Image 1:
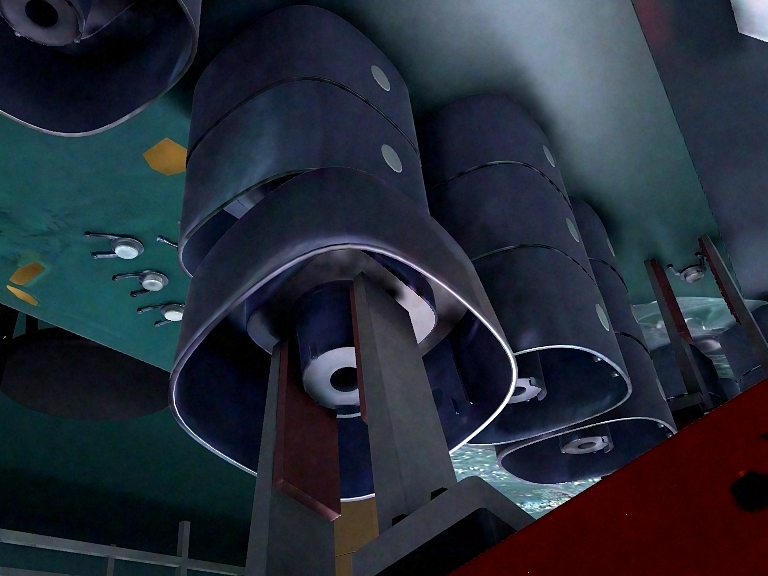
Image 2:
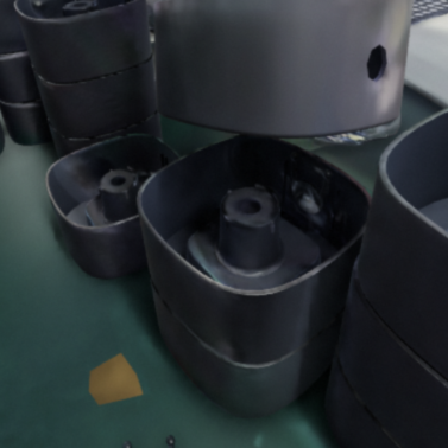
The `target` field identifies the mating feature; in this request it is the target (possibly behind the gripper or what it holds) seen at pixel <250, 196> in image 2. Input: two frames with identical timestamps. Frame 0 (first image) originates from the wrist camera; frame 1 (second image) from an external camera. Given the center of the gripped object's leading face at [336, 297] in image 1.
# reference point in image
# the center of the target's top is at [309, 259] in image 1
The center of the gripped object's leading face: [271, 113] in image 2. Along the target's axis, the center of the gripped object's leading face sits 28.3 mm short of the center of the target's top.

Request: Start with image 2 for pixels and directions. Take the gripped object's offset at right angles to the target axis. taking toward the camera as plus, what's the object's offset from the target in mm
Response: -17.8 mm

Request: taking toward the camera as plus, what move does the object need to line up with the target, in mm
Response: +17.8 mm

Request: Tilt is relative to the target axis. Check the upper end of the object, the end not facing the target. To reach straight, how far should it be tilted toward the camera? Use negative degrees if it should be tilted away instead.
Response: 21°

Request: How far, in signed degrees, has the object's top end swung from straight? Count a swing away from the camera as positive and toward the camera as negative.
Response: +21°

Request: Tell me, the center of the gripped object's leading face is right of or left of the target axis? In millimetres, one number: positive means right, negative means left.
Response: +7.1

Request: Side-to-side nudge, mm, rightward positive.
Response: -7.1 mm
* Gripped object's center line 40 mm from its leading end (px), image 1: [347, 385]
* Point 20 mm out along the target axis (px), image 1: [311, 305]
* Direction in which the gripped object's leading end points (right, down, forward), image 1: [-0.13, -0.58, 0.81]
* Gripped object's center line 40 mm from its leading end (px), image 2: [275, 8]
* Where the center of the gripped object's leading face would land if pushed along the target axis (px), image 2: [268, 170]
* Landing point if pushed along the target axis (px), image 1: [332, 227]

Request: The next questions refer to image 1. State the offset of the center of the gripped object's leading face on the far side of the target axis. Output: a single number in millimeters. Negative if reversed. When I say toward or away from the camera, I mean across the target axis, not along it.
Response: -17.2

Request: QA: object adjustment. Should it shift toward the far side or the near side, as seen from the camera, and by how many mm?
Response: Far side, 17.2 mm
